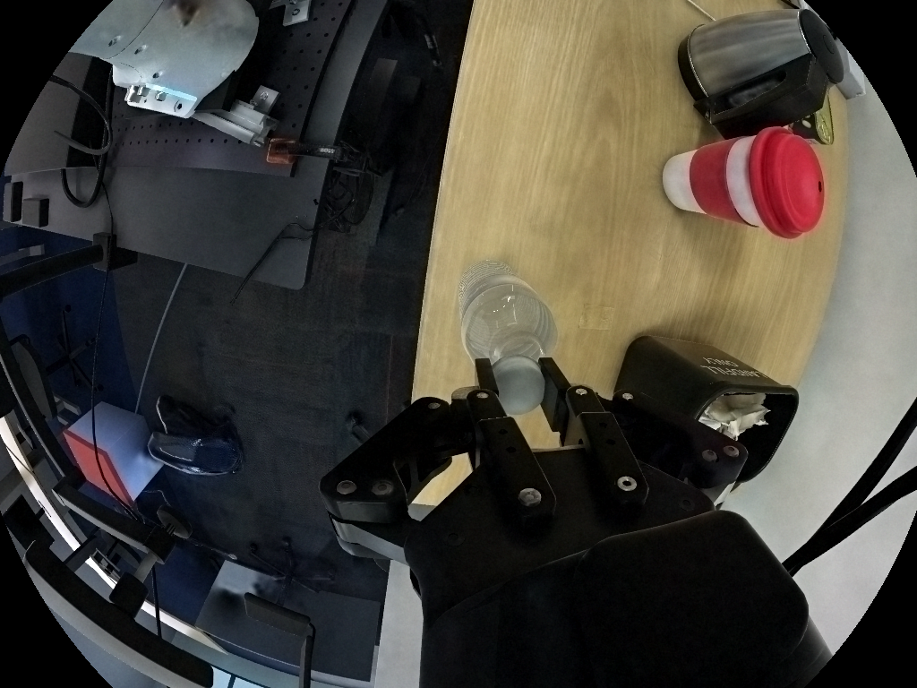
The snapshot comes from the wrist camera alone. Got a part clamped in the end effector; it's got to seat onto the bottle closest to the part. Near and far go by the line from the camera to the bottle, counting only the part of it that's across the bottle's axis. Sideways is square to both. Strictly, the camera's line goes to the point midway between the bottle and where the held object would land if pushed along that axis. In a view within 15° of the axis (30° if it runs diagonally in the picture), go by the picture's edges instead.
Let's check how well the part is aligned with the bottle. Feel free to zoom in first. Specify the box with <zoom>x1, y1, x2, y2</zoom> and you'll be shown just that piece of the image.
<zoom>430, 320, 550, 440</zoom>
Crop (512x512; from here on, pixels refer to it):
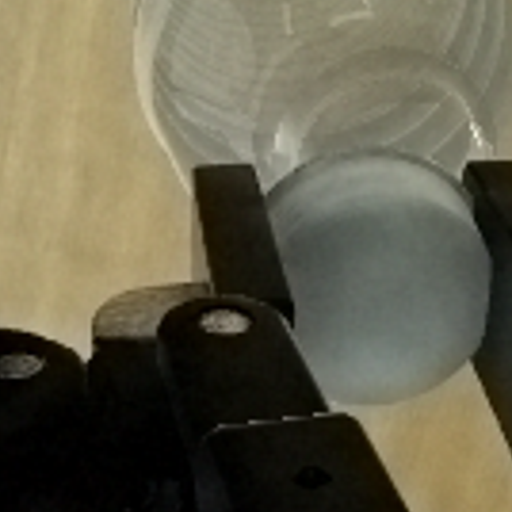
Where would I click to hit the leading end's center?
[362, 258]
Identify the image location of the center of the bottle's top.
[391, 170]
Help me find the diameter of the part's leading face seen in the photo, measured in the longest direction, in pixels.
249
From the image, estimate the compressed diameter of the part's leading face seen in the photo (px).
214
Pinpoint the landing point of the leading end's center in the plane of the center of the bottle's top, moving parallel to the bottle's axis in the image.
[337, 187]
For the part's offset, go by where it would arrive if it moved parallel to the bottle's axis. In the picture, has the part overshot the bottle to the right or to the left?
It has overshot to the left.
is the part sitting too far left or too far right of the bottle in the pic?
too far left
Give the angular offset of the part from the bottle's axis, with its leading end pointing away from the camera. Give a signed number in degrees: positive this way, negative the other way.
0
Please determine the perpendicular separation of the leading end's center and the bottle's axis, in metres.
0.0074
